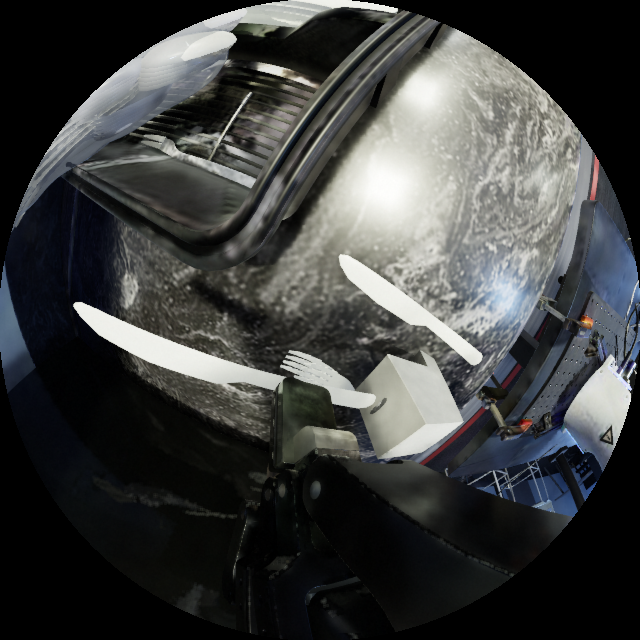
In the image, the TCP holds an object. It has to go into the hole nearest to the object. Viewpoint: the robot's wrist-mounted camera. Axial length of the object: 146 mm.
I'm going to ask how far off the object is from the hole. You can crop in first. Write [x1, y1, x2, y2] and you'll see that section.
[310, 360, 410, 460]
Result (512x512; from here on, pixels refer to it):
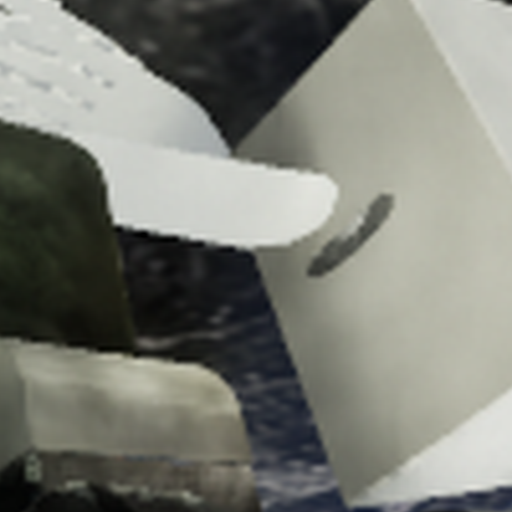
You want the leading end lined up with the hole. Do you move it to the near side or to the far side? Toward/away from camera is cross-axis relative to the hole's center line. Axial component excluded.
near side
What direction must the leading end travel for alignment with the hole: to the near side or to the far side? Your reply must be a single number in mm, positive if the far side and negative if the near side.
-2.2
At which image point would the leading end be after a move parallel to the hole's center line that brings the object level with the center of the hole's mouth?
[338, 220]
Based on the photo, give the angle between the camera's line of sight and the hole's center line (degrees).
45
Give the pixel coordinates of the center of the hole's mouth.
[350, 239]
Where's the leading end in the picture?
[320, 218]
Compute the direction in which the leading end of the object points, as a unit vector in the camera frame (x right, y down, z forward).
[0.84, 0.32, 0.43]
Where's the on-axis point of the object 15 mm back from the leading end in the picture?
[212, 203]
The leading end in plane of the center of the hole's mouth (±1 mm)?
no
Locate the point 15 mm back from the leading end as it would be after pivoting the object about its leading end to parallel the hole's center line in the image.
[210, 204]
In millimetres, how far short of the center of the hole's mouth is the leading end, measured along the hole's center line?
2.8 mm
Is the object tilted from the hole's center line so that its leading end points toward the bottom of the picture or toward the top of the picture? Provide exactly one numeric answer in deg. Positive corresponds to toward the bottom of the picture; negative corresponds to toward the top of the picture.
0
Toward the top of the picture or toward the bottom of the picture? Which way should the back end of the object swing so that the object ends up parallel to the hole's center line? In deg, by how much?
0°
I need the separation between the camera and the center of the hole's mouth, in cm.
12.3 cm
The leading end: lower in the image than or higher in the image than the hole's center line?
higher
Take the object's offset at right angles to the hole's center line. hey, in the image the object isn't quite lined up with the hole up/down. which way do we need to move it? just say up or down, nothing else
down
